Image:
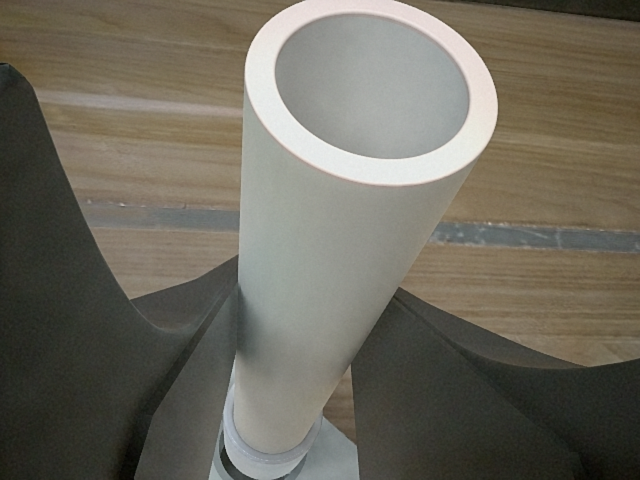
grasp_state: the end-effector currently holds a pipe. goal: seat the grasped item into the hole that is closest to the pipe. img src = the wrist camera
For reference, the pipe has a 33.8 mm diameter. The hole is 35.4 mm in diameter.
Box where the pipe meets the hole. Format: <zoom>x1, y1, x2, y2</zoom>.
<zoom>110, 220, 370, 480</zoom>
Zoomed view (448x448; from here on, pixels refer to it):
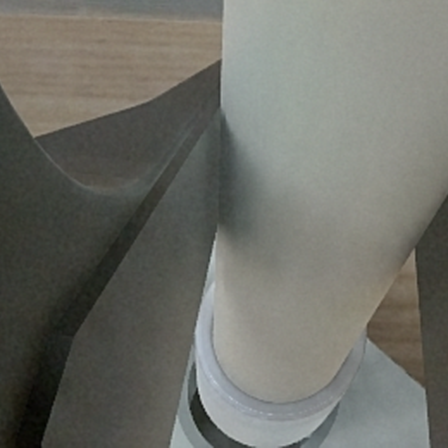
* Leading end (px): (269, 371)
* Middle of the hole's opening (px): (258, 386)
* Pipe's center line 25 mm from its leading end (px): (276, 348)
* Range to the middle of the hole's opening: 26.1 cm
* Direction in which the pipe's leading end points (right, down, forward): [-0.14, 0.49, 0.86]
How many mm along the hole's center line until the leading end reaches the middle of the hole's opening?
Can't tell exactly from nearly end-on: roughly 7 to 34 mm. A look from the side would help.
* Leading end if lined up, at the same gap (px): (263, 367)
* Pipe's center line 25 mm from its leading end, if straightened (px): (276, 344)
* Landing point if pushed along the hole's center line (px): (264, 390)
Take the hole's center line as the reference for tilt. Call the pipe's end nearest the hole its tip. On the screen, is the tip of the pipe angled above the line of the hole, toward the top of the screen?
Yes
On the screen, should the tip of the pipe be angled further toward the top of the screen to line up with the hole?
No
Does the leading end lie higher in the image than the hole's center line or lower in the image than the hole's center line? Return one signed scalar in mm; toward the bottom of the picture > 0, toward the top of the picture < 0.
1
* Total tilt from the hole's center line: 2°
